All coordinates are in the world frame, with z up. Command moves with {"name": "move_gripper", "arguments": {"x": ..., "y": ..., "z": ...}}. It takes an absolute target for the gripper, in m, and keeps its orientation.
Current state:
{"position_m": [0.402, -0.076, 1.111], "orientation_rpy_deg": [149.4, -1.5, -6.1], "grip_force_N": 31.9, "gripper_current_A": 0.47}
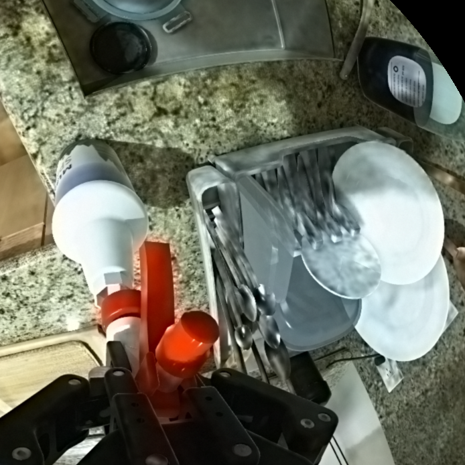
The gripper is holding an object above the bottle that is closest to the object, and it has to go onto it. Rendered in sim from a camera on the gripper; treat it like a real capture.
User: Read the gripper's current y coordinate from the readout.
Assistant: -0.076 m

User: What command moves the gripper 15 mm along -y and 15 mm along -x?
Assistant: {"name": "move_gripper", "arguments": {"x": 0.387, "y": -0.091, "z": 1.111}}

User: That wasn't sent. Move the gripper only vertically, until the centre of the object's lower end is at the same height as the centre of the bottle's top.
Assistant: {"name": "move_gripper", "arguments": {"x": 0.402, "y": -0.076, "z": 1.101}}
